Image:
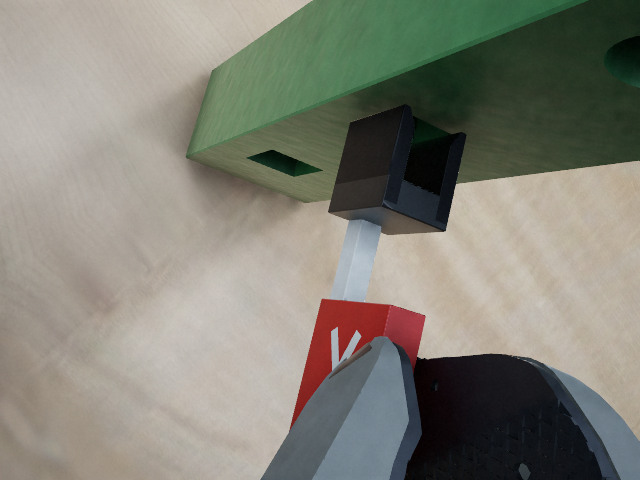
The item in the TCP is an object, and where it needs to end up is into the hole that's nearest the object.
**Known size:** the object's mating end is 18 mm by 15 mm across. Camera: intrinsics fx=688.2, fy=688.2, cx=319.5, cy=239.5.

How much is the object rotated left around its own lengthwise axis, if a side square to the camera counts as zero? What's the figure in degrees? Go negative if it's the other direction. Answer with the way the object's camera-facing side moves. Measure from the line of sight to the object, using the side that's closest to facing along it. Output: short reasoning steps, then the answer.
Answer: Across its leading end, its midline runs from [375, 112] to [436, 141]
Square to the camera, that would run from [368, 119] to [445, 135]
So it's rolled about 34° right
Final answer: -34
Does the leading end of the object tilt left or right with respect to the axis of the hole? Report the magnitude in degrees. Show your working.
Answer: Leading end at [406, 127]
30 mm back along its center line: [371, 279]
If it were straight, that would be at [367, 278]
The difference has a component of 4.1 px right
At about 5.45 px/mm, that's 4.1 / 5.45 = 0.8 mm
Its rear end leans asin(0.8 / 30) = 2° that way, so its leading end points left
Final answer: Left, 2 degrees
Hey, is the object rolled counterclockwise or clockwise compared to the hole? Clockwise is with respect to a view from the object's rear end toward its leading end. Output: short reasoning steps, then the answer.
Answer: Across its leading end, its midline runs from [375, 112] to [436, 141]
Matched to the hole, that would run from [374, 112] to [437, 141]
So it's rolled about 2° clockwise
Final answer: Clockwise
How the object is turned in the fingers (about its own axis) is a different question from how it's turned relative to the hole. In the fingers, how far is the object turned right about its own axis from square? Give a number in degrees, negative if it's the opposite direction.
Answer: +3
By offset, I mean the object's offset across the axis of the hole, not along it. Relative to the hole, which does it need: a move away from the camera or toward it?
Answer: away
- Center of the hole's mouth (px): [404, 132]
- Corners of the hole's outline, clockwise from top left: [348, 125], [400, 109], [464, 140], [408, 152]
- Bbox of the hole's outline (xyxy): [348, 109, 464, 152]
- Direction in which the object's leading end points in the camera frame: [0.24, -0.96, 0.17]
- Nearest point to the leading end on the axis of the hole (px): [402, 142]
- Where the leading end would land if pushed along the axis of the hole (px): [409, 117]
